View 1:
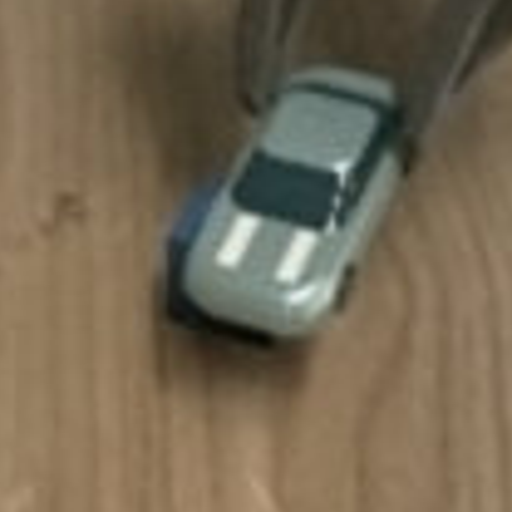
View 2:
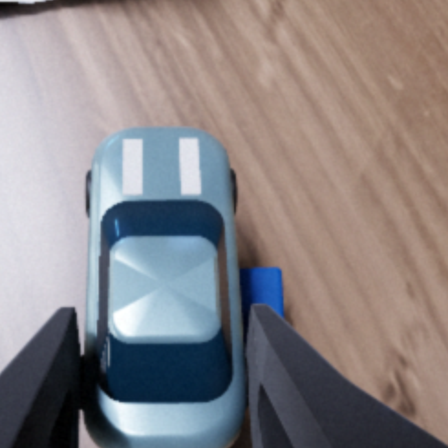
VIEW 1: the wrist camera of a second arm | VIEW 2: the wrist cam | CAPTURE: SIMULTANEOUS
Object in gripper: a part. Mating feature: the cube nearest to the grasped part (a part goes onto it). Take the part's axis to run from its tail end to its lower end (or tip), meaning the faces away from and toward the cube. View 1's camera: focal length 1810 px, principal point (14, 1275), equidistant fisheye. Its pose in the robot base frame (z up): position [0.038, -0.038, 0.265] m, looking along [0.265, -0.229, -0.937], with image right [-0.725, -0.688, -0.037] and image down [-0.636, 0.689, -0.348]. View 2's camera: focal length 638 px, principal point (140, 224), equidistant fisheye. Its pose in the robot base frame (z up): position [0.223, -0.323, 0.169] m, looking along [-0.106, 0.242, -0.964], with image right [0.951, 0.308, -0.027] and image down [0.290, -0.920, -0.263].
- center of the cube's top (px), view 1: (243, 218)
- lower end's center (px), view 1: (307, 215)
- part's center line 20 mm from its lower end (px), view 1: (306, 151)
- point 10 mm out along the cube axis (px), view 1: (245, 181)
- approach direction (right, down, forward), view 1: [0.04, 0.35, 0.94]
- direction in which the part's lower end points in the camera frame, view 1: [0.14, 0.15, 0.98]
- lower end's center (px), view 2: (162, 292)
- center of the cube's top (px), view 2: (230, 322)
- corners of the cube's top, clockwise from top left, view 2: (172, 267), (283, 264), (289, 376), (174, 381)
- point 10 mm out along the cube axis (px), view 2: (235, 316)
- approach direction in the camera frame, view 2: [0.03, 0.26, 0.96]
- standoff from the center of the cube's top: 9.6 mm
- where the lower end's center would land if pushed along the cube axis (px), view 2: (161, 299)
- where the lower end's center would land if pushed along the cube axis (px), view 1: (303, 251)
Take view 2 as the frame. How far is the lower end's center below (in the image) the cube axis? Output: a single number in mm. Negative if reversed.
-5.4
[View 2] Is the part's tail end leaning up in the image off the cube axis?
yes
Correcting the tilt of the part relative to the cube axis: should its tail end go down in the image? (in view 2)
yes
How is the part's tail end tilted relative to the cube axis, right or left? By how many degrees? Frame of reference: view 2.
right, 1°
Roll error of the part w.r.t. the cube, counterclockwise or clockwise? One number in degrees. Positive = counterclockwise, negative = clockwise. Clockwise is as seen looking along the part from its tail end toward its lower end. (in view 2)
-1
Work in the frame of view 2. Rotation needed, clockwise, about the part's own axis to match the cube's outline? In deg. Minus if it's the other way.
-1
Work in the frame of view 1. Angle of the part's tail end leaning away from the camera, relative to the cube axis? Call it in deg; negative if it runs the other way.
-12
